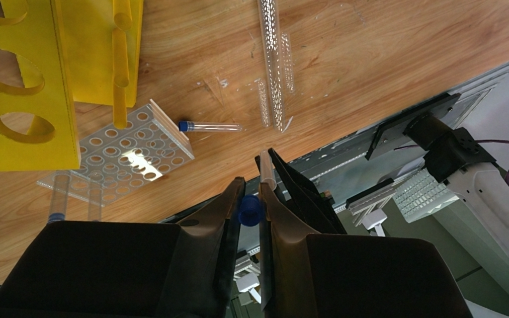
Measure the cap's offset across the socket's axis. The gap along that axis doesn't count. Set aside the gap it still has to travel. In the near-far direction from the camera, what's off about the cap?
It's too near the camera.
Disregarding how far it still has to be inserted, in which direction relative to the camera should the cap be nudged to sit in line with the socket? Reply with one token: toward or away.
away
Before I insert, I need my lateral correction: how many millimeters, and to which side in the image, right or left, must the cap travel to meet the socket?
12.5 mm, right
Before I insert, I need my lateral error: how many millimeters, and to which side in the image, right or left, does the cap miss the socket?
12.5 mm, left
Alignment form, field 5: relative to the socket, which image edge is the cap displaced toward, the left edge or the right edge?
Left edge
